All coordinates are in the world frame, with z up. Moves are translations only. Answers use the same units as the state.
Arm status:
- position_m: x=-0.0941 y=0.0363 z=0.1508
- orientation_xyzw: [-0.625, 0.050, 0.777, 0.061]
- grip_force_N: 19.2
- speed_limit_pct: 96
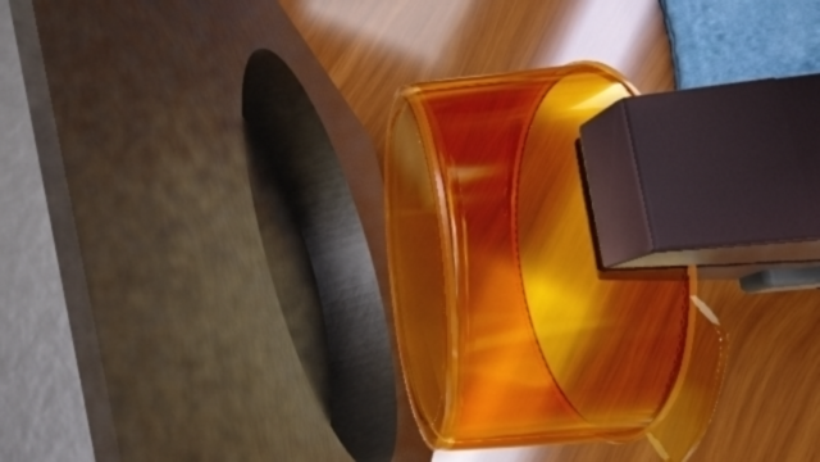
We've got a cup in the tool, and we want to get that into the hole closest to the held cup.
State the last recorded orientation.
[-0.625, 0.050, 0.777, 0.061]
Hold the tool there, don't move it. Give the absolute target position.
x=-0.0941 y=0.0363 z=0.1508
